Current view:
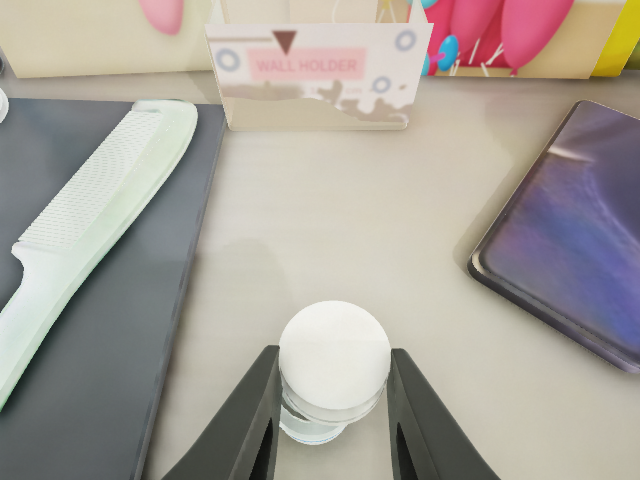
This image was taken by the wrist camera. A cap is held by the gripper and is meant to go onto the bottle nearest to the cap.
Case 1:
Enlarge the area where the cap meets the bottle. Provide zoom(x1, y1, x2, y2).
zoom(220, 310, 390, 480)
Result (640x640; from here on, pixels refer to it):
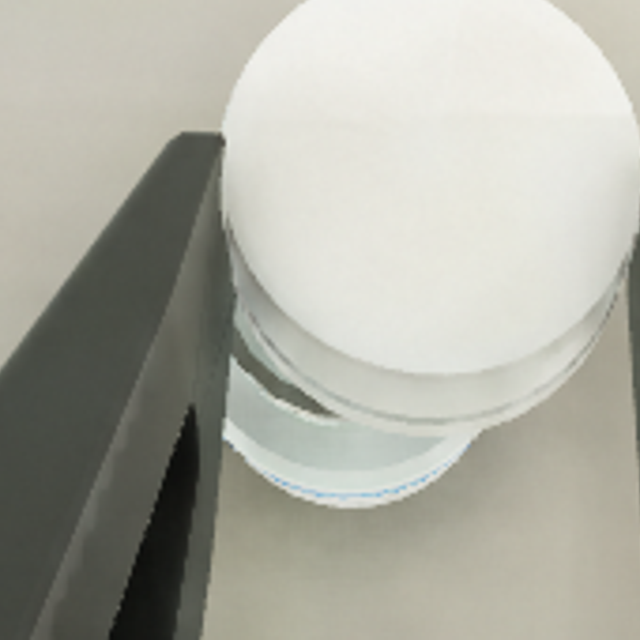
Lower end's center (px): (424, 217)
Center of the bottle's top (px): (349, 260)
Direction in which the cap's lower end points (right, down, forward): [-0.01, 0.64, 0.77]
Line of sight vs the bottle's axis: 11.2 degrees
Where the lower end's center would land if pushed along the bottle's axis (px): (421, 242)
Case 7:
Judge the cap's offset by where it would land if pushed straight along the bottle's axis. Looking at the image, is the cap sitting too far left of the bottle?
No
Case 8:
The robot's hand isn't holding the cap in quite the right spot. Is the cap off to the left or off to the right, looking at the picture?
It's off to the right.
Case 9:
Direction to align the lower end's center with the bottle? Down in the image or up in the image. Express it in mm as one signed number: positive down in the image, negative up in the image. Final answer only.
1.2
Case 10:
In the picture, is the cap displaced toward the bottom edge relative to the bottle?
No
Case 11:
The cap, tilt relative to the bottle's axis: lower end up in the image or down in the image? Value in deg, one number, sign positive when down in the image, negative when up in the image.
7.4
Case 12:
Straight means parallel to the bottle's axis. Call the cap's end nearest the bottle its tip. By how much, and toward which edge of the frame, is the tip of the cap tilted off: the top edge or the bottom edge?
7.4° toward the bottom edge
